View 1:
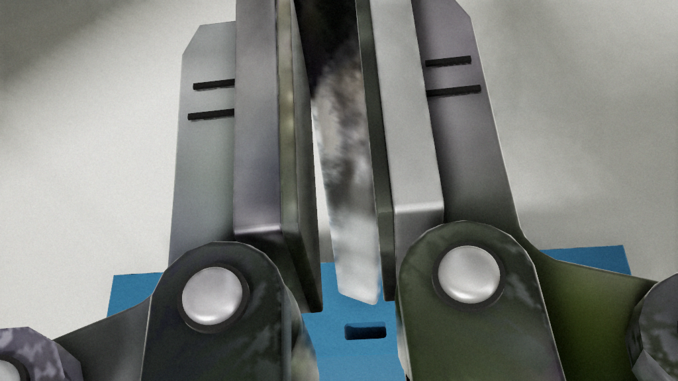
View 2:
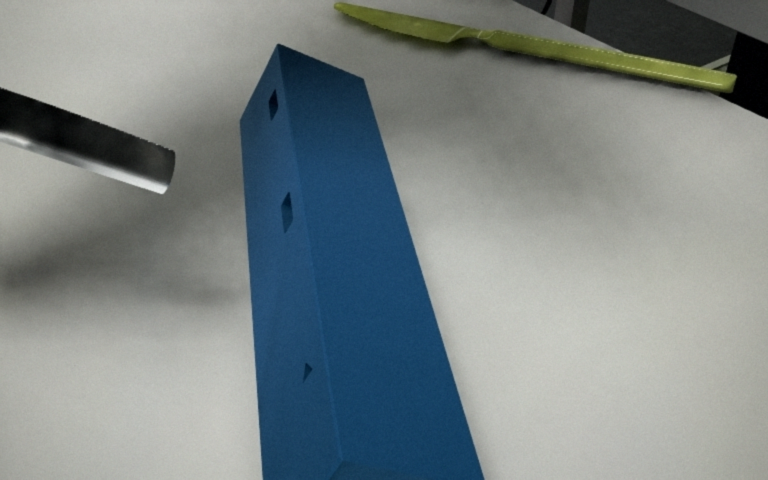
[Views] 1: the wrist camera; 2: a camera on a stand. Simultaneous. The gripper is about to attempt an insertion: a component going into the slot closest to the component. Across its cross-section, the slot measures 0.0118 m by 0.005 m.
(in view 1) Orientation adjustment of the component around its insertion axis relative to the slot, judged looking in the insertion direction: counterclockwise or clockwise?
counterclockwise
